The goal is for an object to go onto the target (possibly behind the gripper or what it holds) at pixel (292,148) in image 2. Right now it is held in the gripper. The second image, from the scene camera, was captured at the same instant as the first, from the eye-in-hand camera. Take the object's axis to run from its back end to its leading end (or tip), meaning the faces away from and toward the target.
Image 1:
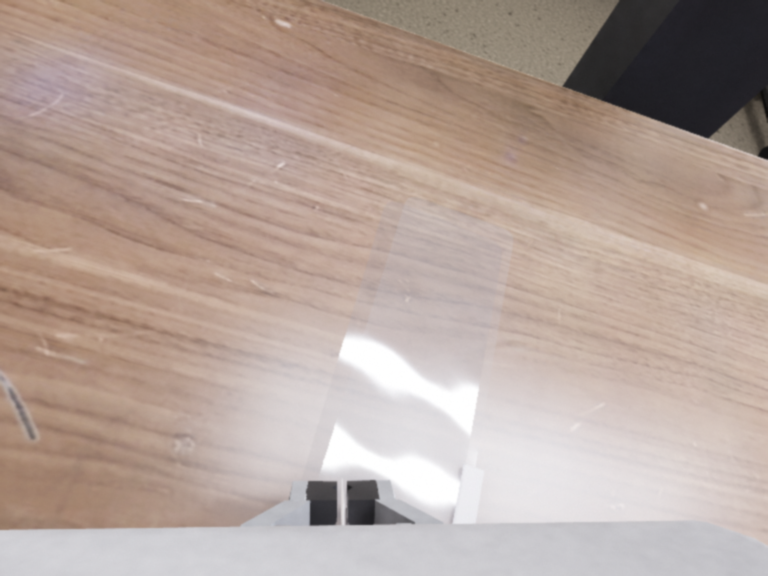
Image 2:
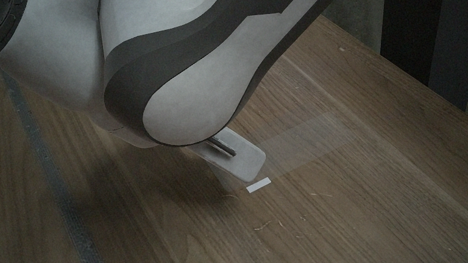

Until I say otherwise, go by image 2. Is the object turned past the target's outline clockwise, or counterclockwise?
counterclockwise
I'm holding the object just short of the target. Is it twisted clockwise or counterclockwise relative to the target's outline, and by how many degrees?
Counterclockwise, 2 degrees.
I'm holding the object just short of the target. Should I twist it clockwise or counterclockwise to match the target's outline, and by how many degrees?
Clockwise, 2 degrees.
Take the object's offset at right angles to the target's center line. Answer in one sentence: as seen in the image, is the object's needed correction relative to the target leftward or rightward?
Its needed correction is rightward.
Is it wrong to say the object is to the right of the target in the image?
Yes
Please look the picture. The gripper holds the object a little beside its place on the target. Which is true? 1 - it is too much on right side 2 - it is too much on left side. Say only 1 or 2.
2
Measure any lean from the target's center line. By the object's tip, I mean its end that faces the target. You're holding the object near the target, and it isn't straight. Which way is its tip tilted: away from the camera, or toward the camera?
away
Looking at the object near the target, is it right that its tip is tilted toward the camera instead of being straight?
No
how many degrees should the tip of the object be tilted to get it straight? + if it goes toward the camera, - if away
+7°
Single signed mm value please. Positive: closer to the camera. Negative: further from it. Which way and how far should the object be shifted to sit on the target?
-2.1
